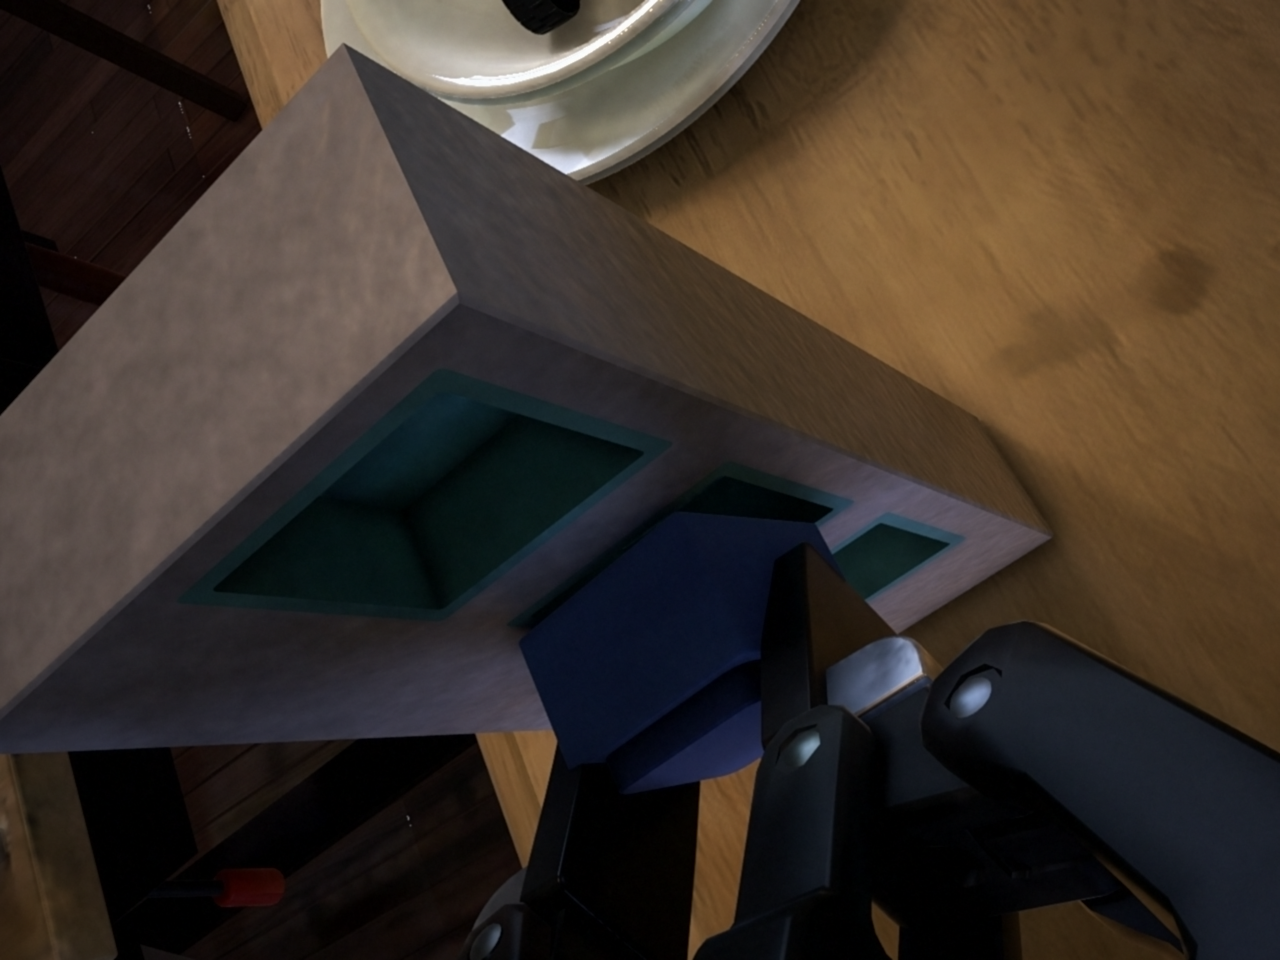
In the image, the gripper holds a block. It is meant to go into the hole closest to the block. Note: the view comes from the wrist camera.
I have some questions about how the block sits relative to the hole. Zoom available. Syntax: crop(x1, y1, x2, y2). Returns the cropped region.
crop(390, 320, 1030, 960)
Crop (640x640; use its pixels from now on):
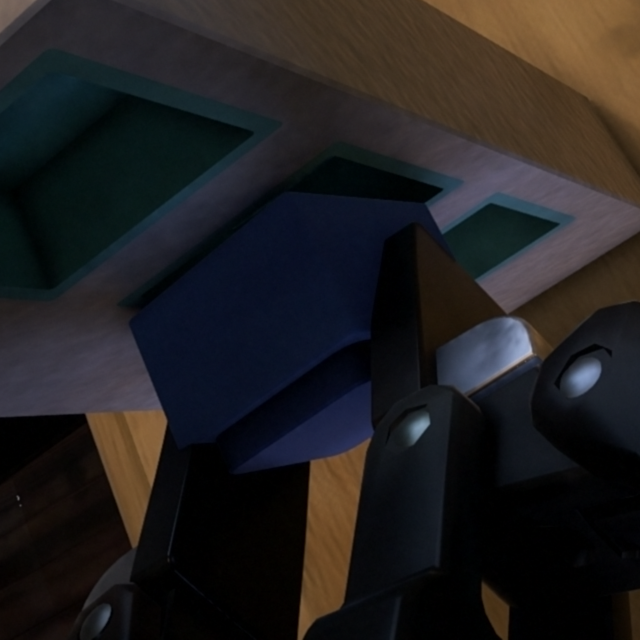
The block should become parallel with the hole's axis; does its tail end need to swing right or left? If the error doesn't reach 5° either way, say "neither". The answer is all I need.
neither
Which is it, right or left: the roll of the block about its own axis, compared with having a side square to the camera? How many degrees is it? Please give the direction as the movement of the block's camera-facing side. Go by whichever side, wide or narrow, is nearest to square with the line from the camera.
Left, 34°
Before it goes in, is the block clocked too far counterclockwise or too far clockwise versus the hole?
counterclockwise
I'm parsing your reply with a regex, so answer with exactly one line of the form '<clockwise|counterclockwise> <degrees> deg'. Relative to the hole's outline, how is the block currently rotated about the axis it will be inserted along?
counterclockwise 8 deg
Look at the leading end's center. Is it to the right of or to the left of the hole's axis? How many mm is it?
Left, 4 mm
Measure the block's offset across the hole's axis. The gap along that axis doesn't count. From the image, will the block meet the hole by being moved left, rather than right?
No
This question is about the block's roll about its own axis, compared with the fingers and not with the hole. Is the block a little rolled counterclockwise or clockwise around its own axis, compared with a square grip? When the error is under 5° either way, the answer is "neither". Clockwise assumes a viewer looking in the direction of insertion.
Counterclockwise
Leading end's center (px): (279, 260)
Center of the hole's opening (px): (298, 240)
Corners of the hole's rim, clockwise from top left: (139, 297), (332, 154), (445, 189), (273, 307)
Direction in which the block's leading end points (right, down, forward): [-0.39, -0.82, 0.41]
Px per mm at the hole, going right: 7.4
